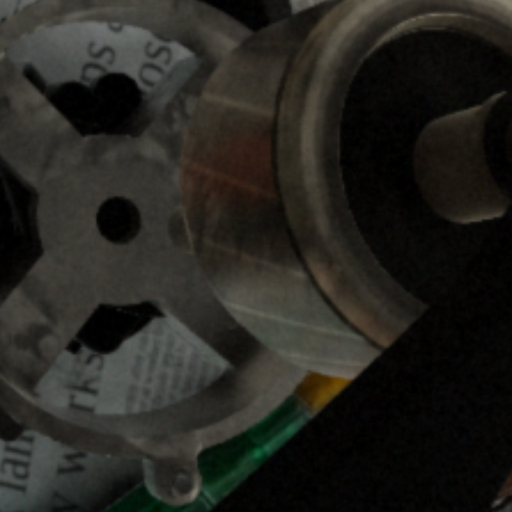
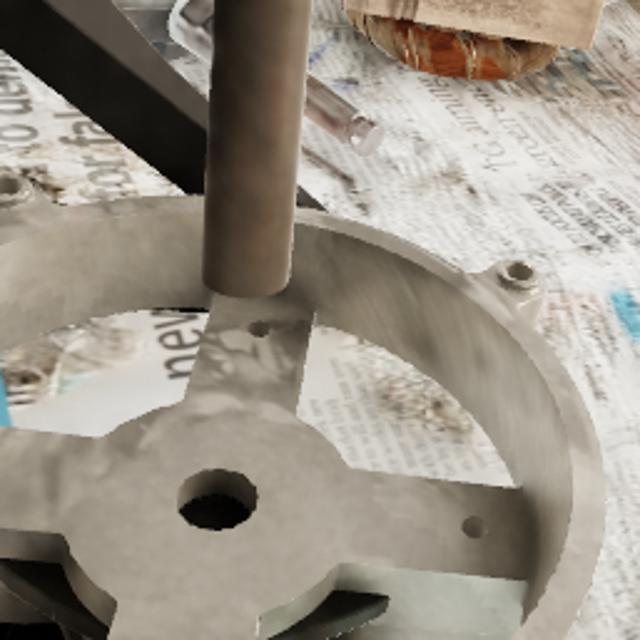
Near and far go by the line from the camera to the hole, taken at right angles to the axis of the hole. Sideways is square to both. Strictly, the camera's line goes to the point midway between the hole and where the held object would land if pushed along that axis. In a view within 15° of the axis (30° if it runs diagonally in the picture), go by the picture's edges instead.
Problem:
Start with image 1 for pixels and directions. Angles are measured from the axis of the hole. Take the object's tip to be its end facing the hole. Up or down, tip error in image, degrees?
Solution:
Down 8.1°
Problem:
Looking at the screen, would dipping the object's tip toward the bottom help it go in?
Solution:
No
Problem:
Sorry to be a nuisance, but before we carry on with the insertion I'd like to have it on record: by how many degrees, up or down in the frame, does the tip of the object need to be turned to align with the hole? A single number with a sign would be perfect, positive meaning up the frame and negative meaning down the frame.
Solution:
+8.1°
